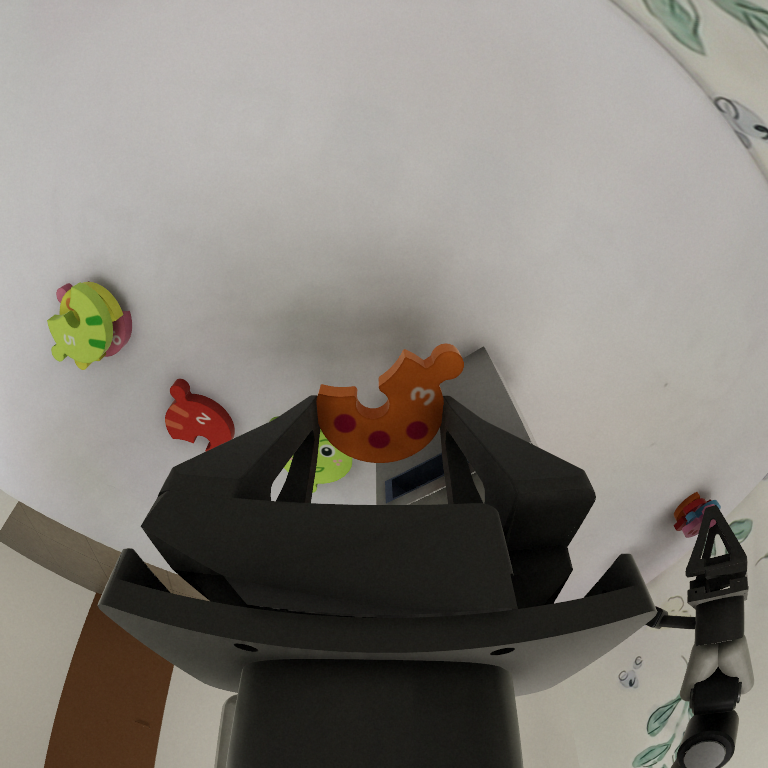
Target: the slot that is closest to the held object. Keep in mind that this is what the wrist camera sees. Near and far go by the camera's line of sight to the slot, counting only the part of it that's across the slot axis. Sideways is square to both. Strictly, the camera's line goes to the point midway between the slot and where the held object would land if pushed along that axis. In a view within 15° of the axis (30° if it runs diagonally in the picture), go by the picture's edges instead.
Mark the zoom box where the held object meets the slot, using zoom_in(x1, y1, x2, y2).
zoom_in(300, 310, 500, 510)
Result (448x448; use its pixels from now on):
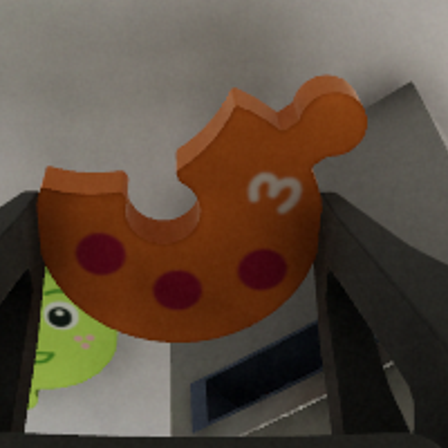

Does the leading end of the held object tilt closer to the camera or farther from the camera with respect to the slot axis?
Closer

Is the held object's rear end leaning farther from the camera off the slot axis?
Yes

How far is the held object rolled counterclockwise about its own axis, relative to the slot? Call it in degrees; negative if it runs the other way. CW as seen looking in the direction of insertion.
4

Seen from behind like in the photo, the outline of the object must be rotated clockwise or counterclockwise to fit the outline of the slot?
clockwise

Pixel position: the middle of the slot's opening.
[300, 354]

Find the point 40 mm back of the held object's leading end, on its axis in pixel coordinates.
[125, 153]

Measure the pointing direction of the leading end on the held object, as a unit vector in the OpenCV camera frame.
[0.58, 0.72, 0.38]

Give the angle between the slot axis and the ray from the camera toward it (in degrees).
48 degrees

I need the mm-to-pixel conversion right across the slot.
5.1

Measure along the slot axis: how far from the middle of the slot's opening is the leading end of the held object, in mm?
16 mm

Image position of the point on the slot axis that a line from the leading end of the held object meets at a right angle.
[256, 308]

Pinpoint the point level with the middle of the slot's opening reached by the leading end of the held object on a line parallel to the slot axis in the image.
[299, 355]
